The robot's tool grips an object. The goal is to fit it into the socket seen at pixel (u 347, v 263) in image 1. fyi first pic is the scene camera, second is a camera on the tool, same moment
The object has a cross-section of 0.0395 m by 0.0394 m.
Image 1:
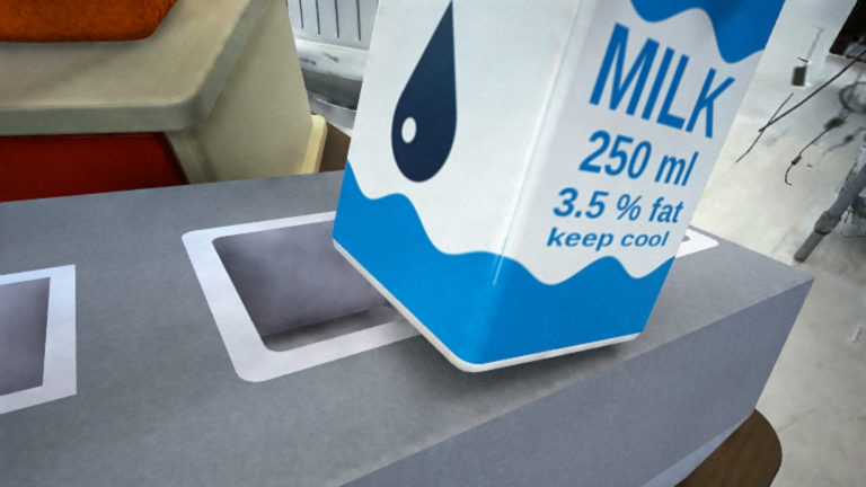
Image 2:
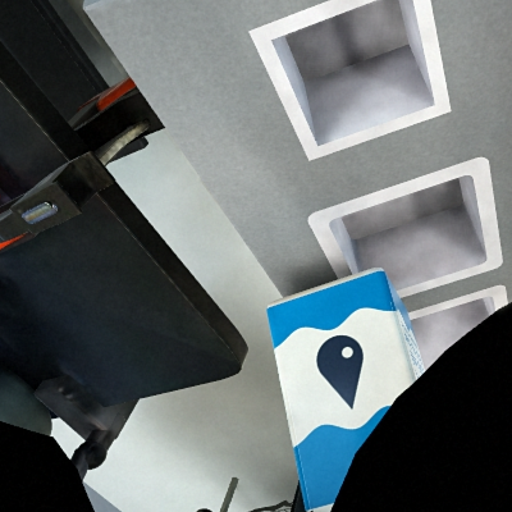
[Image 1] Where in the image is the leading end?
(479, 295)

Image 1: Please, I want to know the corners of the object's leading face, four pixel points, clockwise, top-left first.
(326, 249), (488, 249), (639, 344), (462, 383)

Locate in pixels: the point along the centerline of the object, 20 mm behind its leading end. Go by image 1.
(515, 181)

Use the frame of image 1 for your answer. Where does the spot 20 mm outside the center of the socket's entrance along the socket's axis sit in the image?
(349, 170)

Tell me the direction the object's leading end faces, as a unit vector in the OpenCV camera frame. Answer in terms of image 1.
[-0.25, 0.92, 0.31]

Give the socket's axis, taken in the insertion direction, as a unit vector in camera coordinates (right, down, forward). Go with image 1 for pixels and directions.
[-0.09, 0.90, 0.42]

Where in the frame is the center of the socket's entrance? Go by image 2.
(413, 243)

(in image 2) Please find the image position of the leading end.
(339, 303)

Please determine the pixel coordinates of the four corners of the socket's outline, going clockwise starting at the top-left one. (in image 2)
(326, 221), (472, 172), (487, 262), (365, 300)

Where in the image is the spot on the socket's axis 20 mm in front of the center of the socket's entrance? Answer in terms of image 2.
(429, 292)

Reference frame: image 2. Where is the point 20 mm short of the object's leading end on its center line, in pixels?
(352, 358)

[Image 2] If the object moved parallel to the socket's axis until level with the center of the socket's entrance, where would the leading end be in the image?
(336, 288)

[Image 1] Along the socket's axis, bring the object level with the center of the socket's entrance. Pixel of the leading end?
(474, 326)

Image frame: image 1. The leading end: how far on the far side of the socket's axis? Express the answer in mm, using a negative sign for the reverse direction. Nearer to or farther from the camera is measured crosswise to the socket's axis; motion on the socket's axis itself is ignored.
-19.9

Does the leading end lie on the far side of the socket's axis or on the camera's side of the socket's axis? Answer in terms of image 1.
camera's side

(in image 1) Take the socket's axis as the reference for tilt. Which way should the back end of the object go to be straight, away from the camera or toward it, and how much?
Toward the camera, 6 degrees.

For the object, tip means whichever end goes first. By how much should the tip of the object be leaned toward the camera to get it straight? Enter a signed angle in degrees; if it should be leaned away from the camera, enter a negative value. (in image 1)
-6°

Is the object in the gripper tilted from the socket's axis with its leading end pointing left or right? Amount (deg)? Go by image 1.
10° left

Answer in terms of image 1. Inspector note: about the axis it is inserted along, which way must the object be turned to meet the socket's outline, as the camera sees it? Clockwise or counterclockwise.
clockwise

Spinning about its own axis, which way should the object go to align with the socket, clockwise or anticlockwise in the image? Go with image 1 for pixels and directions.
It should go clockwise.

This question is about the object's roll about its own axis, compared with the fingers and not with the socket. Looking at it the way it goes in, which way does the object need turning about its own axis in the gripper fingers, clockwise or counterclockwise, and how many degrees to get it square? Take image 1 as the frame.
2° clockwise

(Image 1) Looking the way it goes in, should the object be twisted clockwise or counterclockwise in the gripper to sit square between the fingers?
It should be twisted clockwise in the gripper.
